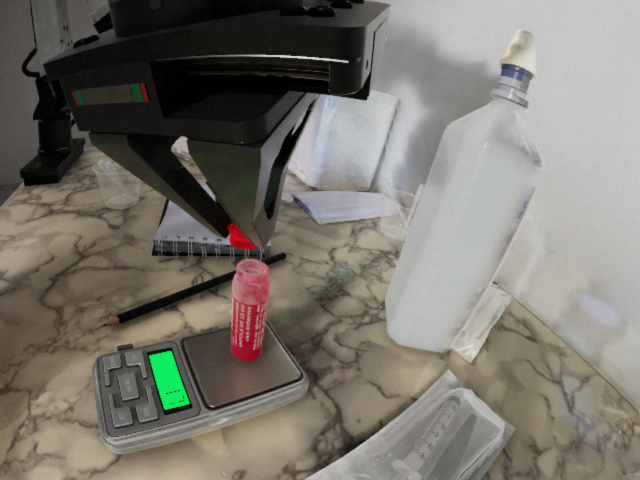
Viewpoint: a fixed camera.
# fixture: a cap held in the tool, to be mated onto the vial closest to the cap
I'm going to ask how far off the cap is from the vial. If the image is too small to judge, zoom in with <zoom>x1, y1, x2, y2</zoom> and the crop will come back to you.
<zoom>190, 210, 290, 310</zoom>
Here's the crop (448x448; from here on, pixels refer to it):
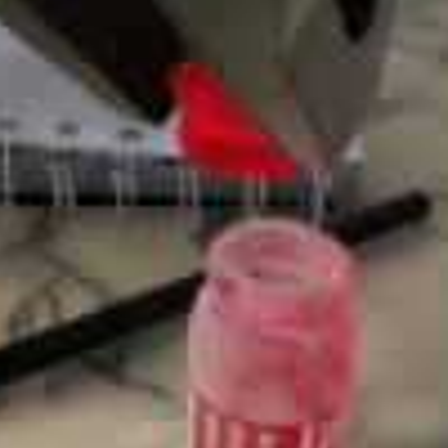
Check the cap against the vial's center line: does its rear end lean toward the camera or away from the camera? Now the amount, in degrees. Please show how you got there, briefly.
Bottom at [249, 146]
10 mm back along its center line: [254, 60]
If it were straight, that would be at [257, 65]
The difference has a component of 5.2 px away from the camera
At about 4.35 px/mm, that's 5.2 / 4.35 = 1.2 mm
Its rear end leans asin(1.2 / 10) = 7° that way, so its bottom points toward the camera
Final answer: 7 degrees away
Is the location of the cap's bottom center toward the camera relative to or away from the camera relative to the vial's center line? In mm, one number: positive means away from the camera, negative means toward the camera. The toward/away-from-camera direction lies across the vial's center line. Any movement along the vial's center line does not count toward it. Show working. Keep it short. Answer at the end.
Bottom at [249, 146], vial at [282, 257]
Gap along the axis ≈ 7.2 mm
Pushed straight on, it lands at [244, 201]
Its miss has a component of 51.5 px away from the camera
Scale that way ≈ 5.16 px/mm
Offset = 51.5 / 5.16 = 10.0 mm
Final answer: 10.0
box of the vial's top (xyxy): [209, 215, 355, 302]
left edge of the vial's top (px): [208, 249]
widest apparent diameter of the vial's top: 146 px
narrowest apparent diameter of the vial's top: 85 px
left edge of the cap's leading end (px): [176, 141]
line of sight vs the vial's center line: 55 degrees
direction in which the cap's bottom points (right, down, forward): [-0.14, 0.92, 0.37]
